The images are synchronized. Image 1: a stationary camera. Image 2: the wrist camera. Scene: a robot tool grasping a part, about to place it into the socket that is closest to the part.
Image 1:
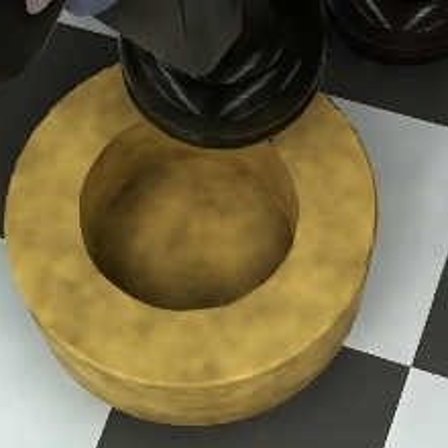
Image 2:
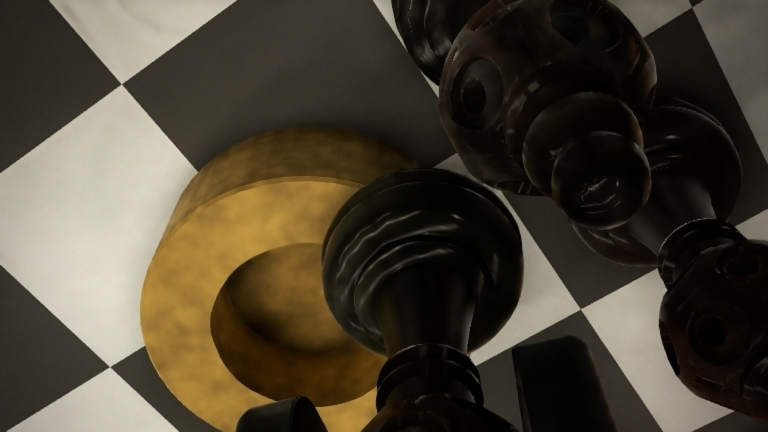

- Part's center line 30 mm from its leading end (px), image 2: (433, 407)
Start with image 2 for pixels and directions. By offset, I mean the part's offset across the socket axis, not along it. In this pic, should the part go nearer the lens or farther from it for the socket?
Farther
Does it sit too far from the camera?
No.
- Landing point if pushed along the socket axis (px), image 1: (222, 67)
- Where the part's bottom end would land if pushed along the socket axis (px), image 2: (421, 245)
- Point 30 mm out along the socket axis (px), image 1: (172, 88)
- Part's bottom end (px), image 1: (222, 59)
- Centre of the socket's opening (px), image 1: (187, 207)
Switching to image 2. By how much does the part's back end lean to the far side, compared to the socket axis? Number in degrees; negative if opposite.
+4
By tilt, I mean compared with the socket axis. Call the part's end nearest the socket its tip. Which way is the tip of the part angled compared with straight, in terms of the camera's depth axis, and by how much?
Toward the camera, 4°
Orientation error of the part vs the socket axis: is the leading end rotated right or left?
Right
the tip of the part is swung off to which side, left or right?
right
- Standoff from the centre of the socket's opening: 2.1 mm
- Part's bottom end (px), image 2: (422, 253)
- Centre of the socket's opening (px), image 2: (310, 330)
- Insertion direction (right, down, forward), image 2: [-0.03, -0.47, 0.88]
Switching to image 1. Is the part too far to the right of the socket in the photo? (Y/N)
Y
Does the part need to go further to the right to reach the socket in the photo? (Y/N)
N
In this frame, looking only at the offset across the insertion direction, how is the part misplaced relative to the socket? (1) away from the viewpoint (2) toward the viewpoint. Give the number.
1
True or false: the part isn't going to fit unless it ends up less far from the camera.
True
